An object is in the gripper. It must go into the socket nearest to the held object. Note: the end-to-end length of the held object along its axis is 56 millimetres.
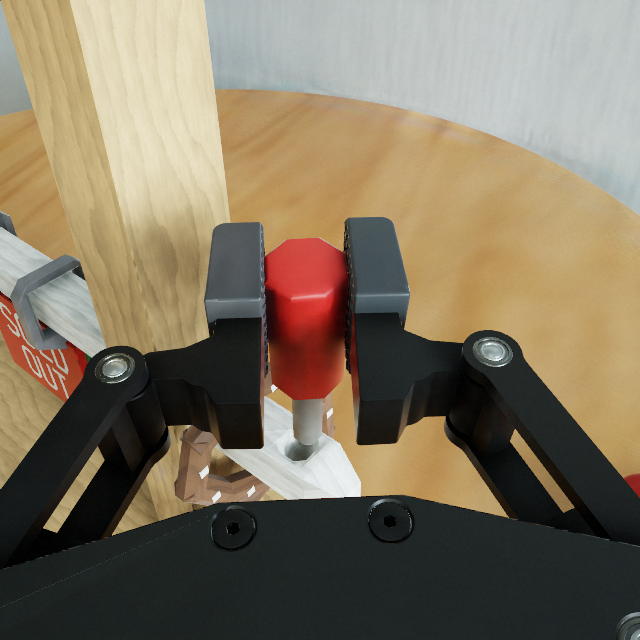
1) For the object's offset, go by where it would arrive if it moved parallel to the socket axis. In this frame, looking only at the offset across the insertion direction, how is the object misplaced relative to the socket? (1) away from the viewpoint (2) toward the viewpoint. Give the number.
2
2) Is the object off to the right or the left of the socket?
It's off to the right.
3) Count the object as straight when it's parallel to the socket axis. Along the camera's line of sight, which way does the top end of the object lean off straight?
Toward the camera
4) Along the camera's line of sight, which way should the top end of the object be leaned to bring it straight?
Away from the camera
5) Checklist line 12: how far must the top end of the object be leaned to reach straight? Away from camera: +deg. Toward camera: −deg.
11°
